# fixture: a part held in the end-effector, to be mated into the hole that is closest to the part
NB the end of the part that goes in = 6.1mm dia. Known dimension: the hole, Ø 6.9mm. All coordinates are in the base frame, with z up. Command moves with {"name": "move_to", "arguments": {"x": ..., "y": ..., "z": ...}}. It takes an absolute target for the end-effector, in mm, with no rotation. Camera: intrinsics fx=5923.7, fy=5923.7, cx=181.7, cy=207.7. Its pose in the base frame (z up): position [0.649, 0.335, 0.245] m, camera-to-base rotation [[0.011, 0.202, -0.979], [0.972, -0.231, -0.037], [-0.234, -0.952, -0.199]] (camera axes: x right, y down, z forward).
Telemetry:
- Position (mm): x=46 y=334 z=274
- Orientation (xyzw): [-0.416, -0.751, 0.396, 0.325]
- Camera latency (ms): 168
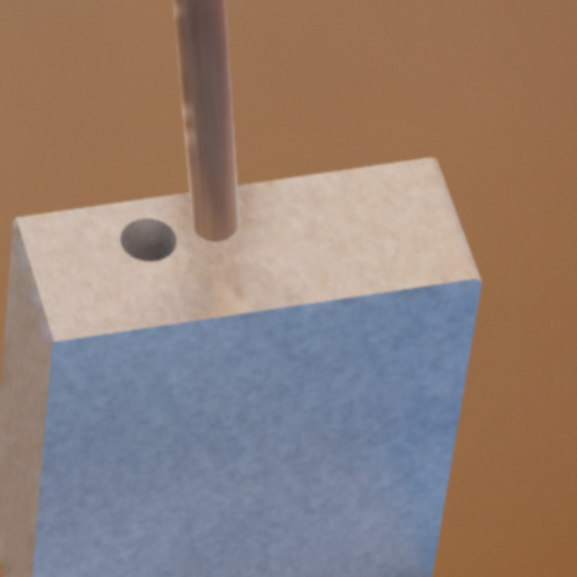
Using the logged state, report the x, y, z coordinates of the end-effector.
x=46 y=334 z=274
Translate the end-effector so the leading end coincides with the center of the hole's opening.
{"name": "move_to", "arguments": {"x": 42, "y": 326, "z": 274}}
